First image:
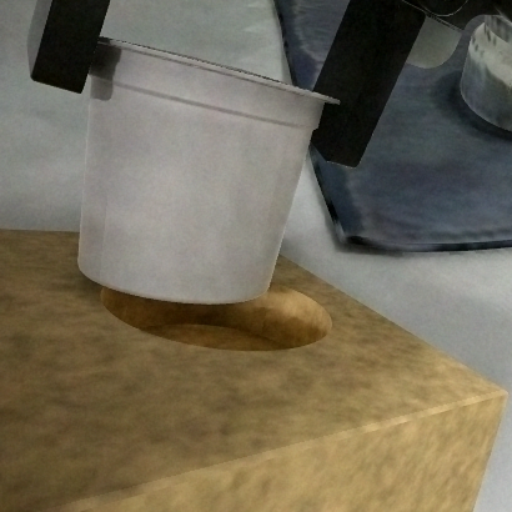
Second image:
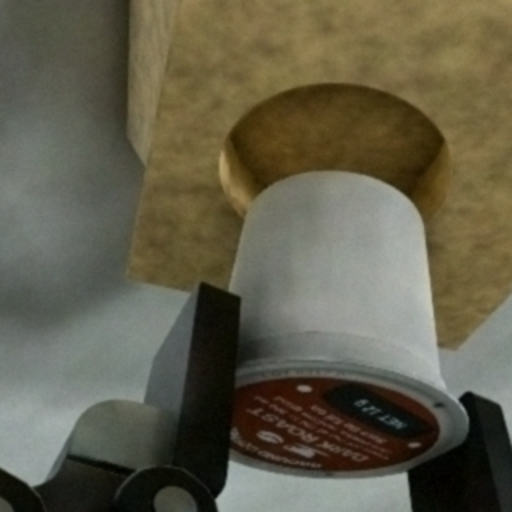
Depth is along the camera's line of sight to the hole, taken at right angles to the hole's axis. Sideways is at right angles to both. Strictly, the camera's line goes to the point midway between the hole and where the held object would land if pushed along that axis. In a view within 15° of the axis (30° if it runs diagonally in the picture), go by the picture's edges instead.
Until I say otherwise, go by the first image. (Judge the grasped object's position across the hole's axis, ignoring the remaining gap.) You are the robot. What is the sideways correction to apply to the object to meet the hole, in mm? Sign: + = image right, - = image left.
+9.8 mm
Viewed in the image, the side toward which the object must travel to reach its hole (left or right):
Right
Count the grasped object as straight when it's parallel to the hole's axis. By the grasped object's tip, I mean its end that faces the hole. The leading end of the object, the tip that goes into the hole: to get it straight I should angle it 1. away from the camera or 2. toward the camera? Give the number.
1
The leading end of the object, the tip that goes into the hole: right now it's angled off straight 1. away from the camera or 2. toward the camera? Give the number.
2
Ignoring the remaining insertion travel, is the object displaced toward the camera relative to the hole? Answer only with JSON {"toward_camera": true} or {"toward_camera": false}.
{"toward_camera": false}
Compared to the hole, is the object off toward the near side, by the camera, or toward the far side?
Toward the far side, 8.6 mm.
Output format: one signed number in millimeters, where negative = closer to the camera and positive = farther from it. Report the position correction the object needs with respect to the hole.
-8.6
